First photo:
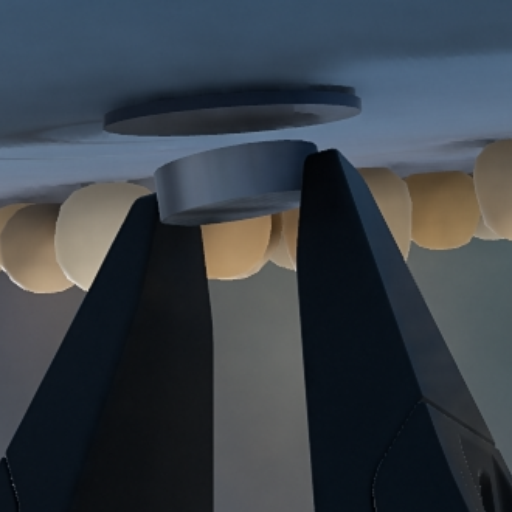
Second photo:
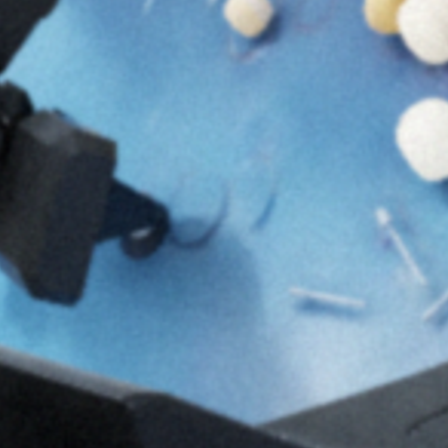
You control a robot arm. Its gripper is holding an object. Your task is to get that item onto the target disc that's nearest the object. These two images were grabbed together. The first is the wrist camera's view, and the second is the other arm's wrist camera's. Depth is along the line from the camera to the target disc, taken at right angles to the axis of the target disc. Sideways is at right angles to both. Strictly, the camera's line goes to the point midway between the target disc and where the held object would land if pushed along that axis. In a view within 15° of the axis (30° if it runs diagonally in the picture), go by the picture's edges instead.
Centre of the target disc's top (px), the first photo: x=231, y=122
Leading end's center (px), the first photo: x=235, y=161
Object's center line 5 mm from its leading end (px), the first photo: x=242, y=201
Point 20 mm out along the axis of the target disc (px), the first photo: x=243, y=294
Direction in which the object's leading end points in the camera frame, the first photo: [-0.16, -0.97, 0.19]
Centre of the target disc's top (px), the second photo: x=143, y=228
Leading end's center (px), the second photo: x=145, y=216
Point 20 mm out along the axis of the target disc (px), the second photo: x=118, y=205
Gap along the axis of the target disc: 4.3 mm
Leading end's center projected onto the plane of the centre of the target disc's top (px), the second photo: x=150, y=221
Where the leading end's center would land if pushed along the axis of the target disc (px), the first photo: x=232, y=126
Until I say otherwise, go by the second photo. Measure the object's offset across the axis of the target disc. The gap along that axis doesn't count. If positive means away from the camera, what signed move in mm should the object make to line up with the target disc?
+1.3 mm
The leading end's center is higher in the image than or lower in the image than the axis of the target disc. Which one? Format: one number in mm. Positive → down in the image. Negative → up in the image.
-4.6
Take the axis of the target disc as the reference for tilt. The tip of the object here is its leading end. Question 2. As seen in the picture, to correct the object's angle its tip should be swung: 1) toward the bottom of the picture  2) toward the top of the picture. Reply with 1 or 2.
1
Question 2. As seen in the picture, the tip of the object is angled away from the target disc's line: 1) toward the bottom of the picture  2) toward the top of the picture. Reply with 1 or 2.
2
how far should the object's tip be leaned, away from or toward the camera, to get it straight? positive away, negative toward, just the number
+8°
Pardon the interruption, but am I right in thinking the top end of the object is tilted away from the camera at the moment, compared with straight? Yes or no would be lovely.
Yes
